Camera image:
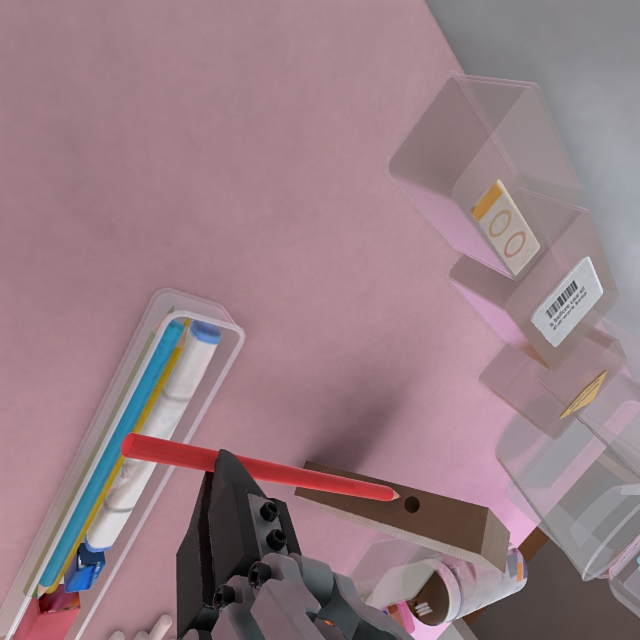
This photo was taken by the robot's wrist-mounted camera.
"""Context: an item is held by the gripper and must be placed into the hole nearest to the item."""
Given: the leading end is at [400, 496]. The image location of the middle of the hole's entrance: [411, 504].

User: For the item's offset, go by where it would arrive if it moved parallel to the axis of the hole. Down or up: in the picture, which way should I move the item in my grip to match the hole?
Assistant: down

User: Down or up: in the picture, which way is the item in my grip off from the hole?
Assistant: up

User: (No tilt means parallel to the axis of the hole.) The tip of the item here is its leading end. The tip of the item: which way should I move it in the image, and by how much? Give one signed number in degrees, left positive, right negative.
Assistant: 11°

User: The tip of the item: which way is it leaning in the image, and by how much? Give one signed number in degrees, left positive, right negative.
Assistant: -11°

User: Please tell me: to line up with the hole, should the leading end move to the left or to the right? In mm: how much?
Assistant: Right, 4 mm

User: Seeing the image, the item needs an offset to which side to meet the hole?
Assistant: The right

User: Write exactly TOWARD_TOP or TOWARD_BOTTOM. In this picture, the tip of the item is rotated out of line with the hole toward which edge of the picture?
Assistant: TOWARD_TOP

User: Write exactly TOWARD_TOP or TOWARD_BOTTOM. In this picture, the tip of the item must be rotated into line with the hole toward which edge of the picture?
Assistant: TOWARD_BOTTOM
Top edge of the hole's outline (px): [410, 496]
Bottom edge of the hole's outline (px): [413, 513]
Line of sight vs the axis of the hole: 23°
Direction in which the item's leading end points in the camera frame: [0.63, 0.36, 0.69]
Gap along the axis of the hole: 7 mm
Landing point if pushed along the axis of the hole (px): [404, 499]
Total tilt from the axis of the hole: 13°
